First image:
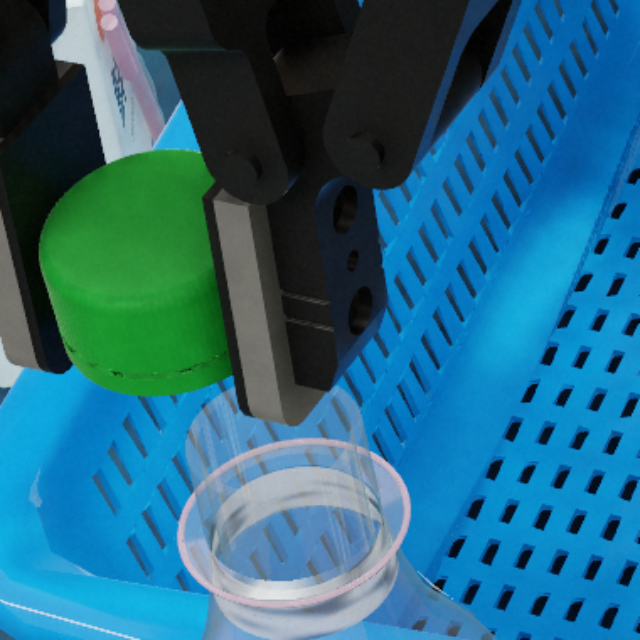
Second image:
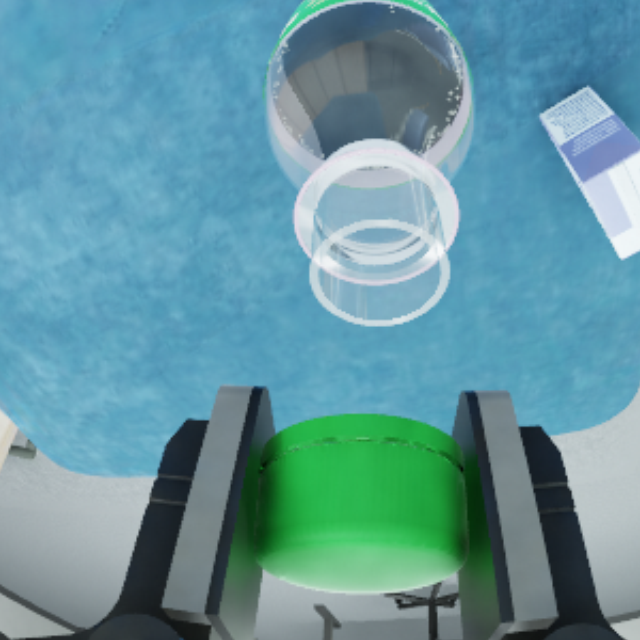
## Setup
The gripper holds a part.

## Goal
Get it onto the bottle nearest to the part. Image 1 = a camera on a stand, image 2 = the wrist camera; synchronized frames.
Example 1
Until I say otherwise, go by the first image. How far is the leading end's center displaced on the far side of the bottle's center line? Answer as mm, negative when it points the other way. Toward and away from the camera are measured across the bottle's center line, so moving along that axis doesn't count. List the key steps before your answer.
The first image: leading end at [176, 313], bottle at [273, 436]
The second image: leading end at [362, 465], bottle at [379, 277]
Let g be the gap along the axis, d the offset away from the first image's camera, and s the offset to the right in the first image
s ≈ -8.9 mm
In the first image it looks 18.7 mm out along the axis: 0.73 g + 0.68 d + 0.01 s = 18.7
In the second image it looks 28.2 mm out along the axis: 0.65 g - 0.63 d - 0.42 s = 28.2
Solving: g = 31.6 mm, d = -6.3 mm
Final answer: -6.3
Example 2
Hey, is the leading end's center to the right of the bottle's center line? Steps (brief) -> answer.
Leading end at [176, 313], bottle at [273, 436]
Gap along the axis ≈ 31.3 mm
Pushed straight on, it lands at [217, 481]
Its miss has a component of 64.9 px left
Scale that way ≈ 7.29 px/mm
Offset = 64.9 / 7.29 = 8.9 mm
Final answer: no
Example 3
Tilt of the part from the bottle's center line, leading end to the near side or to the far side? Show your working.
If it were straight, the part would be seen about 49° from end-on
It's seen about 47° from end-on
Its rear end leans 49 - 47 = 2° to the near side, so its leading end points to the far side
Final answer: far side
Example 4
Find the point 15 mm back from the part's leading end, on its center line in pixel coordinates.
[150, 232]
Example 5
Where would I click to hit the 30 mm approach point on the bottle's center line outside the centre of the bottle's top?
[235, 274]
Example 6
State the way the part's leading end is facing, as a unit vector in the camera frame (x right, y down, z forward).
[0.23, 0.66, 0.71]
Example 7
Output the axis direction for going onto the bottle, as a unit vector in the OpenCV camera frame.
[0.19, 0.70, 0.69]
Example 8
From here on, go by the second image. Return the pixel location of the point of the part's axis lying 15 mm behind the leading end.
[360, 559]
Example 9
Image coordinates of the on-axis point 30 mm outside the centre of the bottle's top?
[386, 419]
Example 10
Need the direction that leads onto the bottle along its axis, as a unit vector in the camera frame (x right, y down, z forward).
[0.02, -0.68, 0.73]
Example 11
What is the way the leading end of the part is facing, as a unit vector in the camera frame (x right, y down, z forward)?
[0.03, -0.72, 0.69]
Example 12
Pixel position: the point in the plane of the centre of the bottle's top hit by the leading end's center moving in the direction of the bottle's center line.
[361, 319]
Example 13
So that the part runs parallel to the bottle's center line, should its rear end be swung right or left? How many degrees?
right, 1°
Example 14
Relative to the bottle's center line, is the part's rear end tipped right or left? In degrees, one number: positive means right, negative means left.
-1
